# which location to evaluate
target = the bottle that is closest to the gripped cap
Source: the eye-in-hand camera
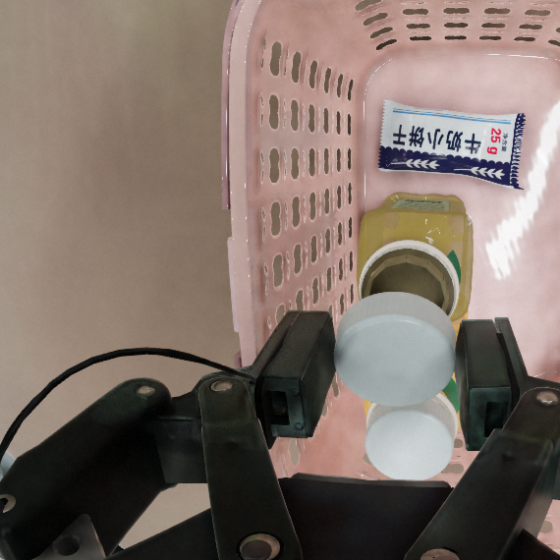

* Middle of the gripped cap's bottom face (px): (396, 340)
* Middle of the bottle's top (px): (405, 300)
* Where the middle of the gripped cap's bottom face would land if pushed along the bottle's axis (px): (404, 308)
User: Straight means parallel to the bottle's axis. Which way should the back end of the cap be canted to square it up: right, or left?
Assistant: It should be canted left.
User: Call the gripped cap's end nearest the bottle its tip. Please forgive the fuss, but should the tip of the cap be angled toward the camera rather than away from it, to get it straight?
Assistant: No
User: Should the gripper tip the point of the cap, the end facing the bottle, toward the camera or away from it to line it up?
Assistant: Away from it
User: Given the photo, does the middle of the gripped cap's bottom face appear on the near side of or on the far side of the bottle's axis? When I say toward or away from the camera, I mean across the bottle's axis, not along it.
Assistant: Far side
